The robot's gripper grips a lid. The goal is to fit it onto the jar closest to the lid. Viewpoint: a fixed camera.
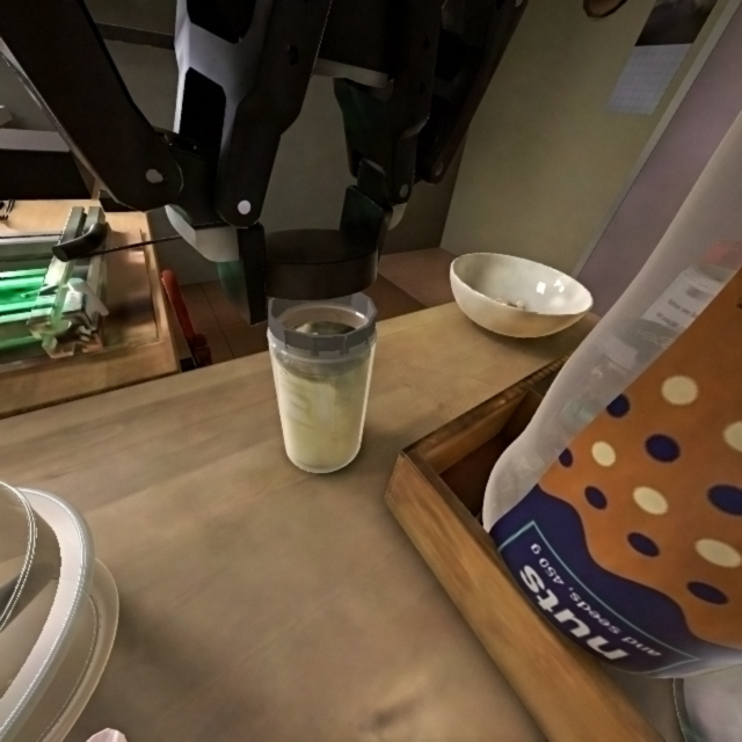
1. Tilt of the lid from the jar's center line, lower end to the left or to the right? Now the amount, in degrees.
Right, 4 deg
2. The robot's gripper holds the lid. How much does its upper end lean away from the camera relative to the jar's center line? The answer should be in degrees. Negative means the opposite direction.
4
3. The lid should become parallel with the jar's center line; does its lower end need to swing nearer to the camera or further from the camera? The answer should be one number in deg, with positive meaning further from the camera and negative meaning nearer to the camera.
4
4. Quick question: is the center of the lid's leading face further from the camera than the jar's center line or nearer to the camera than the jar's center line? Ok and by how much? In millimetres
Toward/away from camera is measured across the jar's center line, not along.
Further, 5 mm
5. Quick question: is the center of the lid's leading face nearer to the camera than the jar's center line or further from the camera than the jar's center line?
Further
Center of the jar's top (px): [323, 306]
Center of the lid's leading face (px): [313, 276]
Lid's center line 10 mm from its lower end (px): [311, 251]
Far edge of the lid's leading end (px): [314, 256]
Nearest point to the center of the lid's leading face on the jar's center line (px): [323, 282]
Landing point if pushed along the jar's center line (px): [314, 299]
